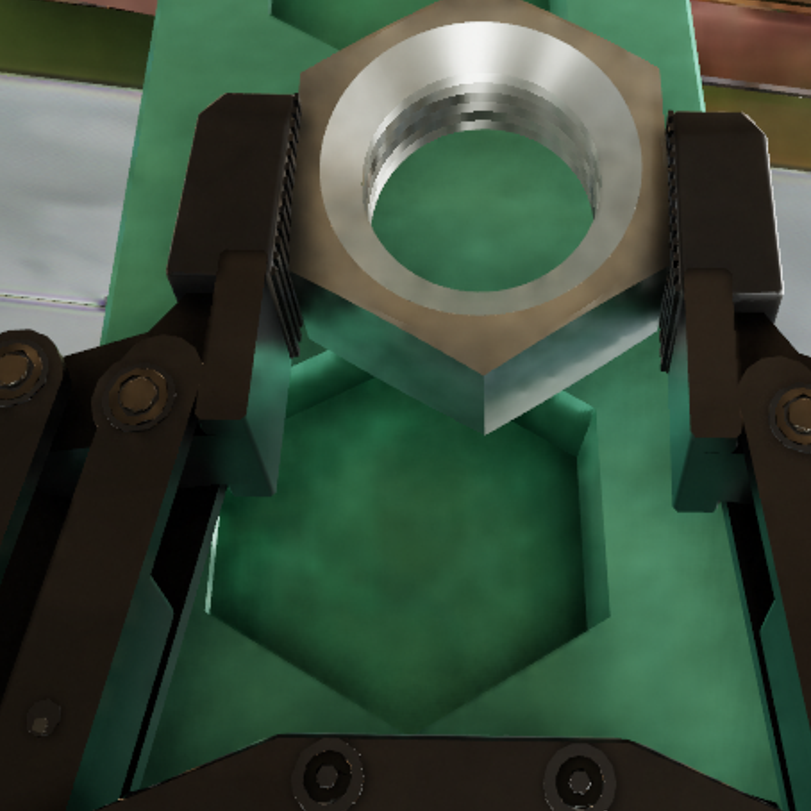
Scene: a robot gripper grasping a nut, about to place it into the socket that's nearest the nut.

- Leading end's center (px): (483, 243)
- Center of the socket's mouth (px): (413, 503)
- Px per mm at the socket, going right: 10.2
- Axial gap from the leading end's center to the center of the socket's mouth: 18 mm
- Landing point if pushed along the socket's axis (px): (461, 334)
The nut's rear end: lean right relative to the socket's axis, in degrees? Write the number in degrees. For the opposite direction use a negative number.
-6
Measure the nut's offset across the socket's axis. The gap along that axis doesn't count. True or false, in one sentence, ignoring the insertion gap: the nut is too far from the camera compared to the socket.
True, it is too far from the camera.
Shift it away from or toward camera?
Toward
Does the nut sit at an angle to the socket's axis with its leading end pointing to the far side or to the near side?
Far side
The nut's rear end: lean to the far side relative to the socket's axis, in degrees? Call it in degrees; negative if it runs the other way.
-12
